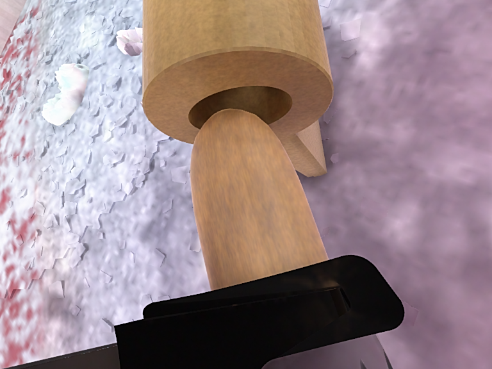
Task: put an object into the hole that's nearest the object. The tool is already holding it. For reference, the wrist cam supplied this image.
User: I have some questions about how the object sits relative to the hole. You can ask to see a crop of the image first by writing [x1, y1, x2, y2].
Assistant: [50, 0, 350, 300]
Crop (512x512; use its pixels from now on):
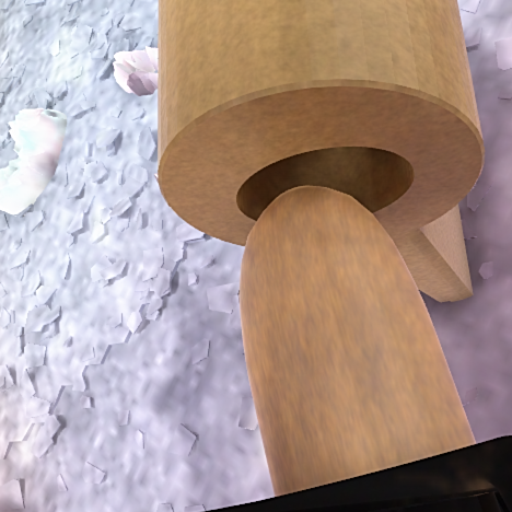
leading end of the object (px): x=294, y=196
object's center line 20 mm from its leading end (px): x=325, y=303
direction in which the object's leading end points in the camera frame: [-0.27, -0.90, 0.34]
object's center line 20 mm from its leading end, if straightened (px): x=302, y=311
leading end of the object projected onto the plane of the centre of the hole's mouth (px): x=293, y=191
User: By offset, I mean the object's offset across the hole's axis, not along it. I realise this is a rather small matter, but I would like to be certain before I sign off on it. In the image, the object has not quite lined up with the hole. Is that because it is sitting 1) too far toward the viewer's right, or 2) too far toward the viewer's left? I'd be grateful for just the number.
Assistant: 2
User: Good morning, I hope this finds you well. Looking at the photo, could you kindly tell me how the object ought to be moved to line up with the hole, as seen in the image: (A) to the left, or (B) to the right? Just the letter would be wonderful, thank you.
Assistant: B
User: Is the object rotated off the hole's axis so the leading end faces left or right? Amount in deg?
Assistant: 10.6° left
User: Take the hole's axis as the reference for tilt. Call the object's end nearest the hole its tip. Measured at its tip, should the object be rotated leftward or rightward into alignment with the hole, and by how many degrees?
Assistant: Rightward, 10.6°
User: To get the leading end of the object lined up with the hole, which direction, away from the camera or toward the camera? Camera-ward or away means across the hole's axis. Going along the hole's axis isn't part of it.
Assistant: away
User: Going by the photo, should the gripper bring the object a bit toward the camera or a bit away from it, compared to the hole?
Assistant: A bit away from the camera, 1.3 mm.
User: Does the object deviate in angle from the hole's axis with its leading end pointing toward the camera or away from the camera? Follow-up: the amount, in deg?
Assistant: 5.4° away
